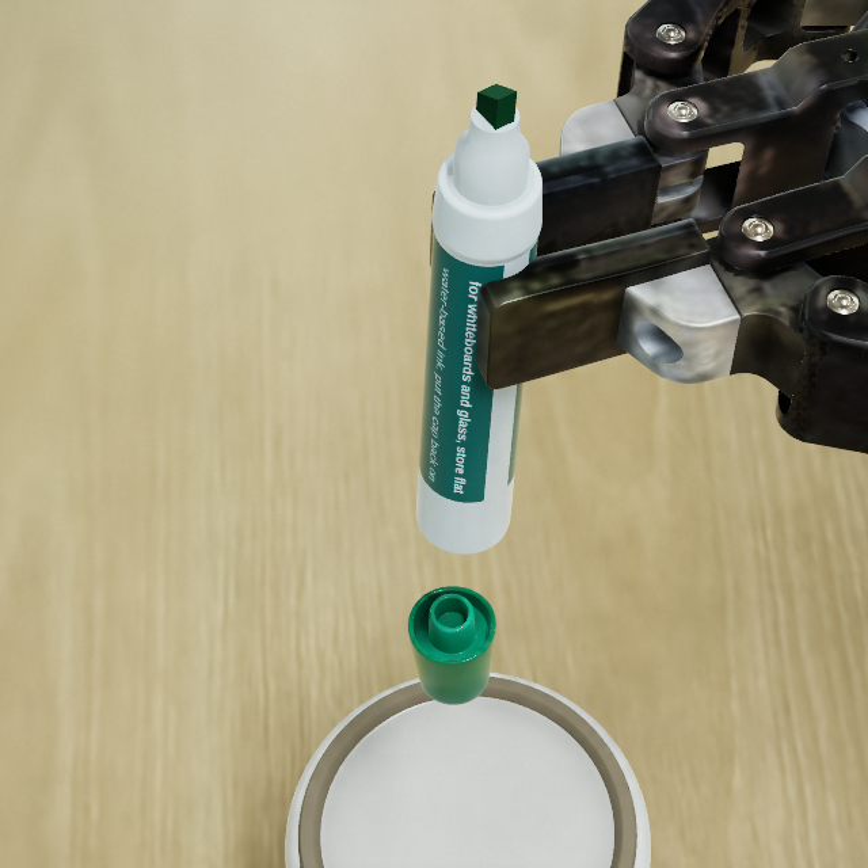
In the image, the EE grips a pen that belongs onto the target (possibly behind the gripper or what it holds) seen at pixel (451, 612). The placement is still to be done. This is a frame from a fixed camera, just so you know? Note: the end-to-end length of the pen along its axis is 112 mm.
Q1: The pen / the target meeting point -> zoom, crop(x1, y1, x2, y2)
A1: crop(350, 420, 660, 730)
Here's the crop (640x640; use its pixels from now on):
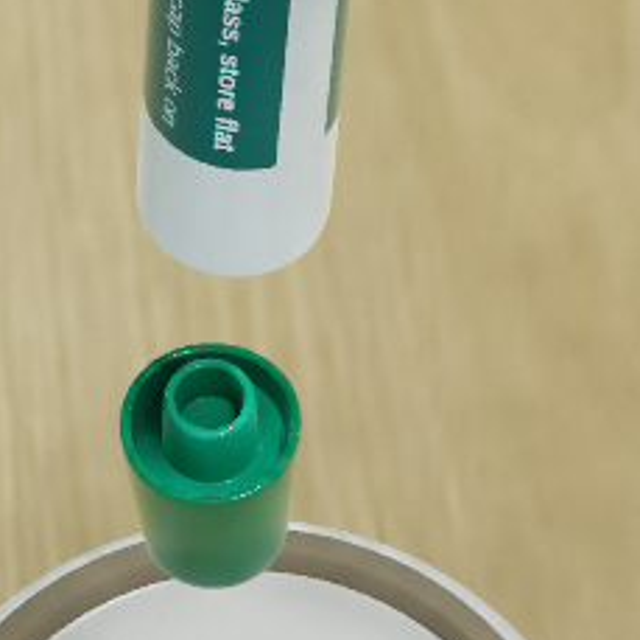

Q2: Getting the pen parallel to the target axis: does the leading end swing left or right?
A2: right

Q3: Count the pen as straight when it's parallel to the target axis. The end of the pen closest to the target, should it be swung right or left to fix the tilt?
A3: It should be swung right.
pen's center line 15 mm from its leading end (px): (240, 105)

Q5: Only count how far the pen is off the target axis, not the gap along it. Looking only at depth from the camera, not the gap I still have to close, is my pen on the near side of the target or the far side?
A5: It's on the far side.

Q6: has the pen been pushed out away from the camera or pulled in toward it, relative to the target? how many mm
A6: pushed out away from the camera, 1.1 mm

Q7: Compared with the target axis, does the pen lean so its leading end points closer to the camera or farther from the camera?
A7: closer

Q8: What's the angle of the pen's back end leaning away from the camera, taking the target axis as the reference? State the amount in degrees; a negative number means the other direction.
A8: 2
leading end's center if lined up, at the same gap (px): (201, 209)
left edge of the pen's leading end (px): (135, 198)
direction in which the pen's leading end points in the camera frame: [-0.03, 0.59, 0.81]
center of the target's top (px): (209, 396)

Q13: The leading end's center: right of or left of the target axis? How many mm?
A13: 3.0 mm right

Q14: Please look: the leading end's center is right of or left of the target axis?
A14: right
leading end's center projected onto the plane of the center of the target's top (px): (238, 386)
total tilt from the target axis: 4°
